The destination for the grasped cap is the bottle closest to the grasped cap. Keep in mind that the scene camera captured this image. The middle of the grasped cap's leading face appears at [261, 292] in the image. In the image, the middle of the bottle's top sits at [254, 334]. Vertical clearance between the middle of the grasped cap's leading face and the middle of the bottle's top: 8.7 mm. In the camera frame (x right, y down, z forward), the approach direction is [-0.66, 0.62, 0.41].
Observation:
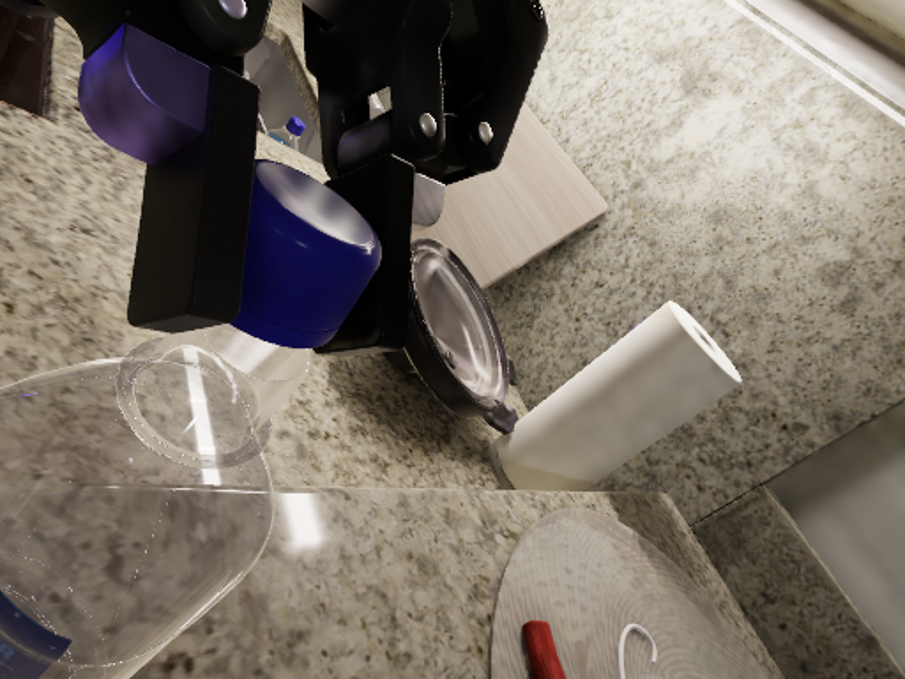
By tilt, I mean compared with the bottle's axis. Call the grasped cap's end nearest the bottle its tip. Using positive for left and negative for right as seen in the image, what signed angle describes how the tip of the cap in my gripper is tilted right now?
-6°
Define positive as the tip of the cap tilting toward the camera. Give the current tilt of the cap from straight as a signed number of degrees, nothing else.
4
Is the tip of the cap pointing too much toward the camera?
Yes
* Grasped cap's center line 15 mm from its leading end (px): [302, 226]
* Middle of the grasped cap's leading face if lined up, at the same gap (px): [279, 304]
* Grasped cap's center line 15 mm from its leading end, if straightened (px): [308, 234]
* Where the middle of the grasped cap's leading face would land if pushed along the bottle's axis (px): [237, 322]
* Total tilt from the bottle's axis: 8°
